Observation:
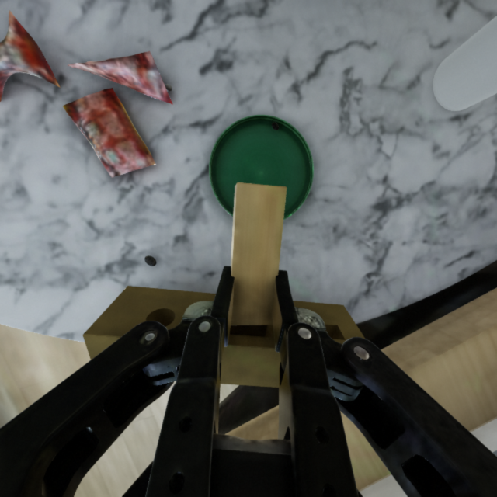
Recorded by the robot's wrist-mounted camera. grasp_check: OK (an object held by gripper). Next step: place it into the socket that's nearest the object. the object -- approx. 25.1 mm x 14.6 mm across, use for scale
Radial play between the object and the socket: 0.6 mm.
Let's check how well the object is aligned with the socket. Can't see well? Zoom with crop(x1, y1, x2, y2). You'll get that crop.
crop(140, 170, 370, 400)
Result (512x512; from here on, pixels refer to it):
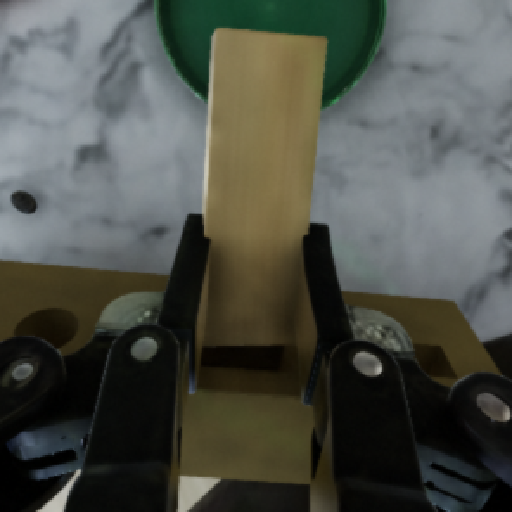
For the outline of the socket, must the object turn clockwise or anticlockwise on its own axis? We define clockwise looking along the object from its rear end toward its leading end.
clockwise
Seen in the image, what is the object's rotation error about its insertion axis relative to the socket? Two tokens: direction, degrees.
anticlockwise 6
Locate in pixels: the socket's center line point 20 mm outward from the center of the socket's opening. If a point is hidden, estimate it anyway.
(252, 285)
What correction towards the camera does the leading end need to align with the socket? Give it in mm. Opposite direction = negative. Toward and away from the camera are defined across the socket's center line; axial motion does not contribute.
0.6
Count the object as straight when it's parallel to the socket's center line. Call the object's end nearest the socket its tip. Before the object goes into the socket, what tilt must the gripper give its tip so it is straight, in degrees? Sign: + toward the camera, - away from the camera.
-14°
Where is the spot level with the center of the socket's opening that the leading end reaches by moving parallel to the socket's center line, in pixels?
(242, 343)
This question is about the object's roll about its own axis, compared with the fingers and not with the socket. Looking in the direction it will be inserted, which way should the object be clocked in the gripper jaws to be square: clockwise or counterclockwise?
Clockwise
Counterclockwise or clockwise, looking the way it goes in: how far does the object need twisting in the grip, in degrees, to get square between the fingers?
clockwise, 9 degrees
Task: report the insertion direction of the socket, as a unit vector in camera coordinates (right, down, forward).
[-0.12, 0.90, 0.42]
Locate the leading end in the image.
(244, 331)
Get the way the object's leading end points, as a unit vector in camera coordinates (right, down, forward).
[-0.07, 0.98, 0.18]
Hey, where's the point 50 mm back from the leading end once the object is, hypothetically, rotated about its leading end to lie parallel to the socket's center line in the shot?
(271, 159)
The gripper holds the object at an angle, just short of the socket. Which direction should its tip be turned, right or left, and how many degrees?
Left, 4 degrees
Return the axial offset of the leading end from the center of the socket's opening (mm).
4.3 mm
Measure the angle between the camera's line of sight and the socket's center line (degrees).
44°
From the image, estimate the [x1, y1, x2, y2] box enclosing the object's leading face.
[196, 317, 297, 347]
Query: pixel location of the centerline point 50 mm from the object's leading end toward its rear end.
(258, 144)
